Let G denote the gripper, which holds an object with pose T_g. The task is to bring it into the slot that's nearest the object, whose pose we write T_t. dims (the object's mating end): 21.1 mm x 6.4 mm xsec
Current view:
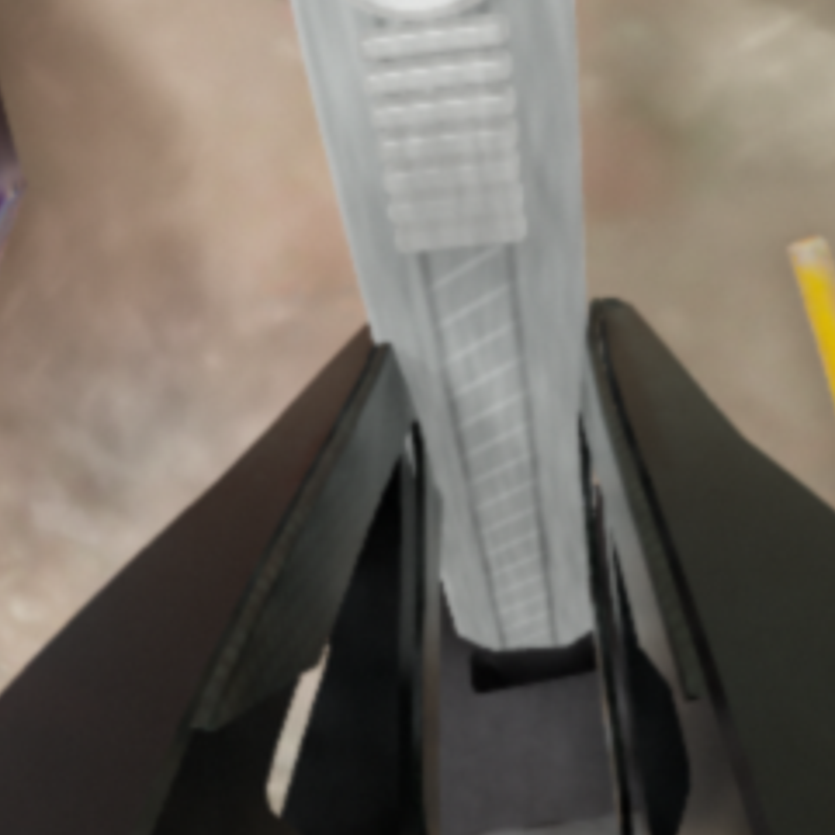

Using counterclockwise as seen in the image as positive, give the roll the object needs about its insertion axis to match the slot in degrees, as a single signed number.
3
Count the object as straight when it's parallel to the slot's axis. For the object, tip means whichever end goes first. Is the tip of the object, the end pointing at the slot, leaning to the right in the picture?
No
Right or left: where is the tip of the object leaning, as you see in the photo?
left
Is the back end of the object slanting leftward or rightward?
It slants rightward.
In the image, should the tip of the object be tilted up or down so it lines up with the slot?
up
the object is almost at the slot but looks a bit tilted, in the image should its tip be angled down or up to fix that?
its tip should be angled up.
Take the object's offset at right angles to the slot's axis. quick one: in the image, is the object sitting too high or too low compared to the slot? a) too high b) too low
a
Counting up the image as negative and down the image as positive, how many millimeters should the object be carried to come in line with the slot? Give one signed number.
+3 mm
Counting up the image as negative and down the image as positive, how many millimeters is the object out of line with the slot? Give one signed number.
-3 mm
